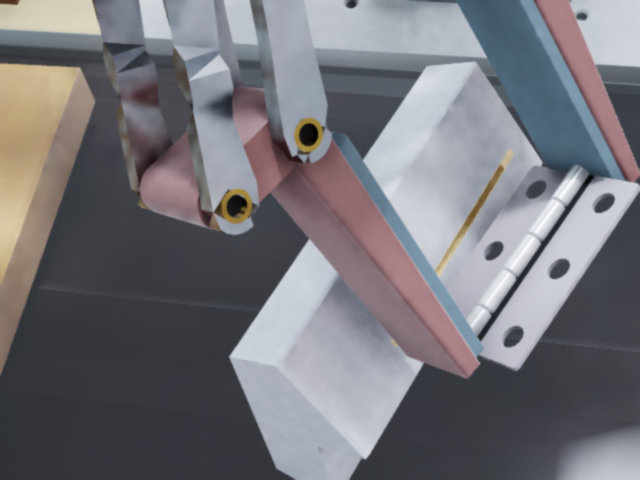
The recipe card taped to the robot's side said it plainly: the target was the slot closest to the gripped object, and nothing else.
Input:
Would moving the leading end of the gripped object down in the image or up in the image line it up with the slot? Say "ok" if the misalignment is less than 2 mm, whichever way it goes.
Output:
ok
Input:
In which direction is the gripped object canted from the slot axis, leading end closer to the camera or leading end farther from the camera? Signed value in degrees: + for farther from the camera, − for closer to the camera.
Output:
8
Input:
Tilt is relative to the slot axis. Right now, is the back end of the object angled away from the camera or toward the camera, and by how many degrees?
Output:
Toward the camera, 8 degrees
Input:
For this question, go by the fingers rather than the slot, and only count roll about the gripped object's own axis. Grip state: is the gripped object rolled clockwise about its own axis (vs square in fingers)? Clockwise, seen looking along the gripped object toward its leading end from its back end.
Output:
no
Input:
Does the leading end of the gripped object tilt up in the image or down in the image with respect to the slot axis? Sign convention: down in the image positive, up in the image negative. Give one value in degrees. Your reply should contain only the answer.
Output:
-8
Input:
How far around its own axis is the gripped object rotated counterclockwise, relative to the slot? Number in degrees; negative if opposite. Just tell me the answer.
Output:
4
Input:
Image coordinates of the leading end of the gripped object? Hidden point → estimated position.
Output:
(477, 247)
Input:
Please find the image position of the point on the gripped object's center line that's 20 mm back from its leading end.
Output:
(537, 264)
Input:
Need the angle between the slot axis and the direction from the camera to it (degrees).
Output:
48
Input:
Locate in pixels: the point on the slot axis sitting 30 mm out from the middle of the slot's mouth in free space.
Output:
(558, 250)
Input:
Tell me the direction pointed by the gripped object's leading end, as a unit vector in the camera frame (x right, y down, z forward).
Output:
[-0.54, -0.17, 0.82]
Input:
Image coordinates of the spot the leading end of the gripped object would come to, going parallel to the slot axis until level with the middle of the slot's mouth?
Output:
(456, 246)
